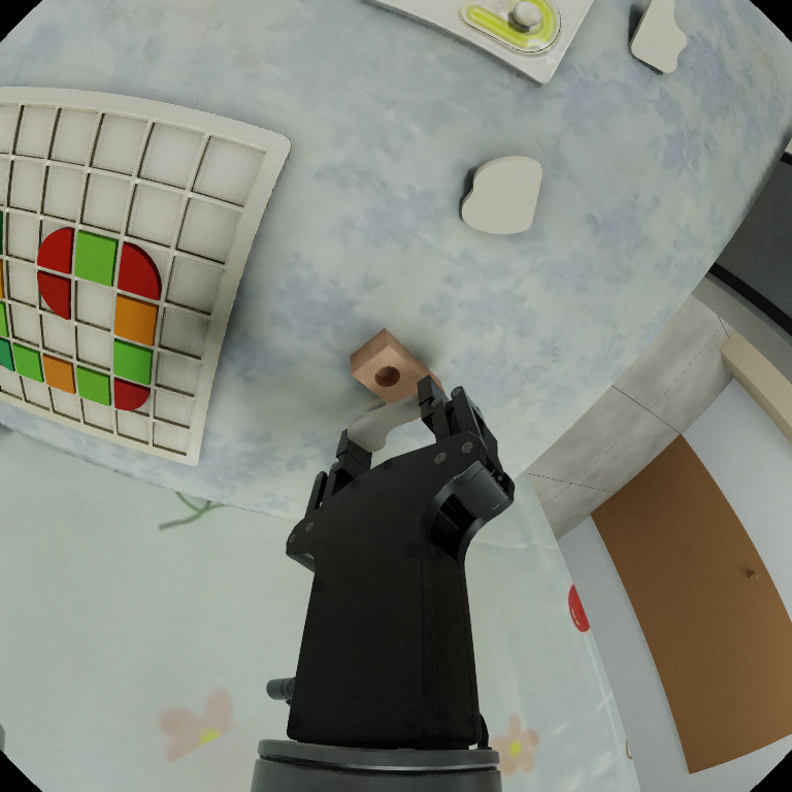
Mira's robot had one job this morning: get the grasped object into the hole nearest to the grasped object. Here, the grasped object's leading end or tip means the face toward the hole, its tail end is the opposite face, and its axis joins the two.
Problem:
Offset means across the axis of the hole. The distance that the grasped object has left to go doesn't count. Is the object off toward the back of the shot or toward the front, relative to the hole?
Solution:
Toward the back

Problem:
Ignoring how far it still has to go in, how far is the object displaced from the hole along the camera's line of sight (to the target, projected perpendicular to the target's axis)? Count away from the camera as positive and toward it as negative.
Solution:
+3 mm

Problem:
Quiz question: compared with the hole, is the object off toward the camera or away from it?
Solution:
Away from it

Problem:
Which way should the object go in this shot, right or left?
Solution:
It should go right.

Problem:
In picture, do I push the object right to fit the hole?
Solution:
Yes
